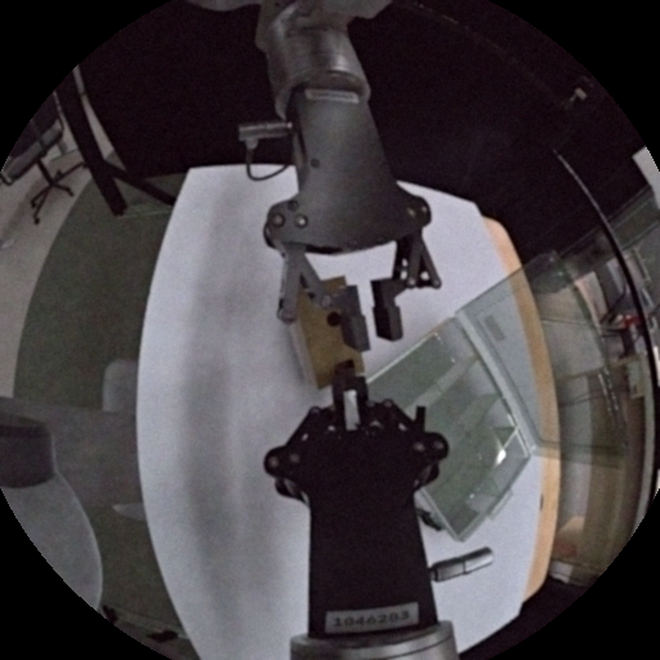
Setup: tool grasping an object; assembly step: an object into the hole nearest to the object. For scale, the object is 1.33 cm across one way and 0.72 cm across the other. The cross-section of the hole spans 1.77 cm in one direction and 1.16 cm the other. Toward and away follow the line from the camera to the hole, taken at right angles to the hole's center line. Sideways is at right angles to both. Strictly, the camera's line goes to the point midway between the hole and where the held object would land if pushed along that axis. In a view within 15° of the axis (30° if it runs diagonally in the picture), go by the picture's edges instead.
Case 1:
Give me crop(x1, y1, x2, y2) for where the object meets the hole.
crop(270, 320, 400, 450)
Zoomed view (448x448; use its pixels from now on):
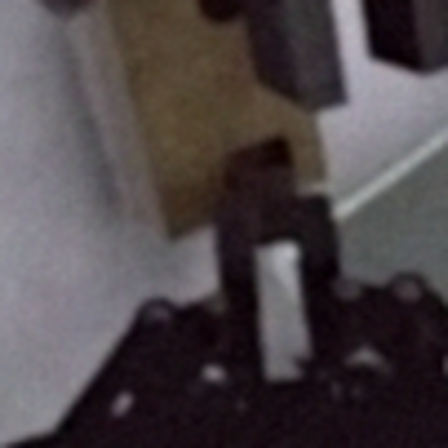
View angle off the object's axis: 27°
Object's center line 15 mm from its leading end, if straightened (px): (302, 199)
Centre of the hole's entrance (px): (259, 167)
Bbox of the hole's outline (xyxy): [219, 131, 296, 203]
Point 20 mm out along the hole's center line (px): (302, 187)
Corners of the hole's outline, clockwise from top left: (219, 156), (287, 131), (296, 177), (230, 203)
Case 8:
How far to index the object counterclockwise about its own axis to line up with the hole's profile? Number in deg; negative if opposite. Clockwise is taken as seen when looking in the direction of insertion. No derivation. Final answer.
4
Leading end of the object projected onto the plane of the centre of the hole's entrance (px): (248, 172)
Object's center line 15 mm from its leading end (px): (272, 215)
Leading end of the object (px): (268, 182)
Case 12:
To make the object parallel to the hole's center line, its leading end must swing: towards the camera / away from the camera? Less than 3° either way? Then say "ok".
Towards
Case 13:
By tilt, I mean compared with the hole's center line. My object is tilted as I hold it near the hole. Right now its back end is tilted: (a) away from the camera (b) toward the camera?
b
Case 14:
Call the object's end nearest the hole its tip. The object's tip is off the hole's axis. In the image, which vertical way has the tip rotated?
Up
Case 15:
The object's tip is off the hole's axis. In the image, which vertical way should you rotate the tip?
Down
